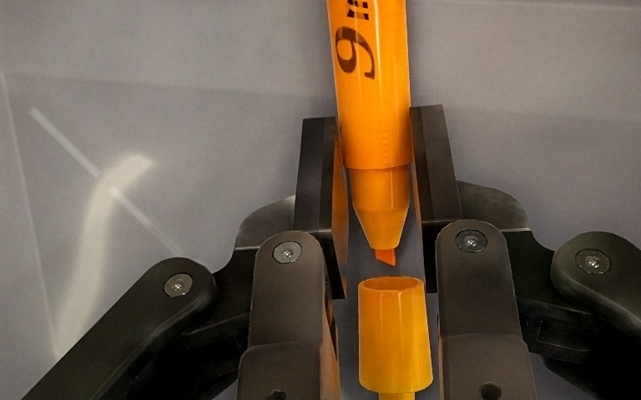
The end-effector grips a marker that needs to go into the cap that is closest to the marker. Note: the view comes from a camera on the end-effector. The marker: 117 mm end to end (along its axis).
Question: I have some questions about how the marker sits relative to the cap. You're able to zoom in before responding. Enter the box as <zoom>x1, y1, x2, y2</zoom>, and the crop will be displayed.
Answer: <zoom>290, 160, 480, 350</zoom>
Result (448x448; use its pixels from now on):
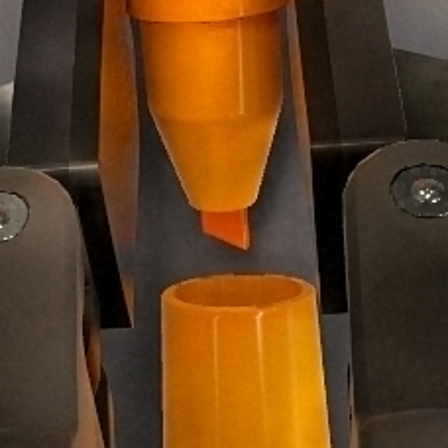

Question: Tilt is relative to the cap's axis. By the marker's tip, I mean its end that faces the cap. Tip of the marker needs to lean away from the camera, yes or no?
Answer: No

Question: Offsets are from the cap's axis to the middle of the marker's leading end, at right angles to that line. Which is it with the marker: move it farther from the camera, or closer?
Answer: Move it closer to the camera, 1.9 mm.

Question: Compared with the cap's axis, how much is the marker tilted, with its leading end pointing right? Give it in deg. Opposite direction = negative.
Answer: 1

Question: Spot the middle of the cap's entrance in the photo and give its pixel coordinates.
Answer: (238, 290)

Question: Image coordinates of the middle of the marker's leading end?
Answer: (231, 247)

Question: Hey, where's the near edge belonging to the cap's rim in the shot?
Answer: (238, 307)

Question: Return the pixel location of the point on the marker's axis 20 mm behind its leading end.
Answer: (218, 63)

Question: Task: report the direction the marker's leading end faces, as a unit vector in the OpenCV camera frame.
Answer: [0.10, 0.96, 0.25]

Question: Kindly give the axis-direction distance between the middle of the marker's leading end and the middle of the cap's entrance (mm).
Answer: 4.2 mm

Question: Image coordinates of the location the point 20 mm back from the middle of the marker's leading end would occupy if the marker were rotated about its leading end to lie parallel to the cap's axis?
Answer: (221, 59)

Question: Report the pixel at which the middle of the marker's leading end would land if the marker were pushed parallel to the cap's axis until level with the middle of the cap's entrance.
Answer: (234, 286)
